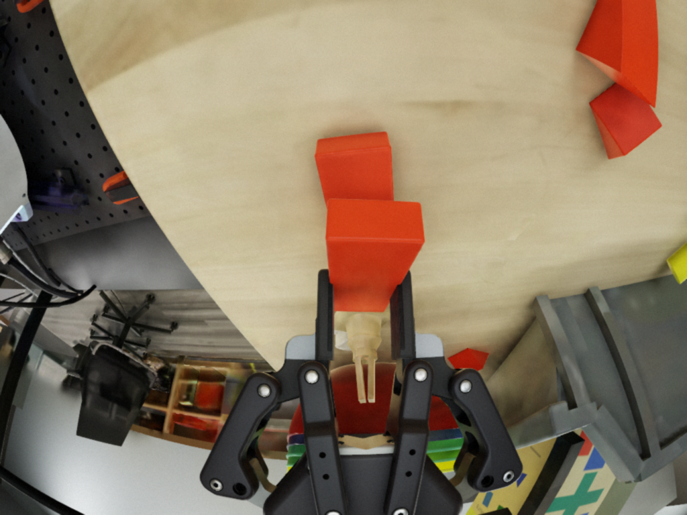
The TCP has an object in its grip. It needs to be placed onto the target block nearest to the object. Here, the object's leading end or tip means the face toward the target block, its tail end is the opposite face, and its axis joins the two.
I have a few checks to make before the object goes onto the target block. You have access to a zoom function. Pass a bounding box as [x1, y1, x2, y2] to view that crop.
[170, 50, 500, 380]
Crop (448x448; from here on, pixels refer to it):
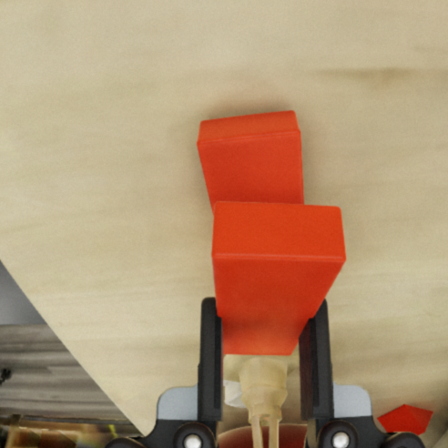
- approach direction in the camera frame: [0.01, -0.76, 0.65]
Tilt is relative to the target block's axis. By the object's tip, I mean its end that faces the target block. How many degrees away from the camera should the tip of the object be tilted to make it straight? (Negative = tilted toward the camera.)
17.2°
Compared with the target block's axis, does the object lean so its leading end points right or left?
right
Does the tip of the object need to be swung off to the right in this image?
No.
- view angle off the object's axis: 66.2°
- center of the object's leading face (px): (264, 279)
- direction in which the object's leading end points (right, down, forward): [0.02, -0.92, 0.40]
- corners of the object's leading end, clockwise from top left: (214, 199), (341, 204), (290, 322), (221, 321)
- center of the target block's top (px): (263, 249)
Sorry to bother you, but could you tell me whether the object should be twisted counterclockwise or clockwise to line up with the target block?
Counterclockwise
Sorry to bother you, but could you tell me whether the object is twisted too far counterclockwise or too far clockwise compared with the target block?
Clockwise
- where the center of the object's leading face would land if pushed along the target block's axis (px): (262, 250)
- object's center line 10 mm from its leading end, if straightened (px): (265, 304)
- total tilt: 17.4°
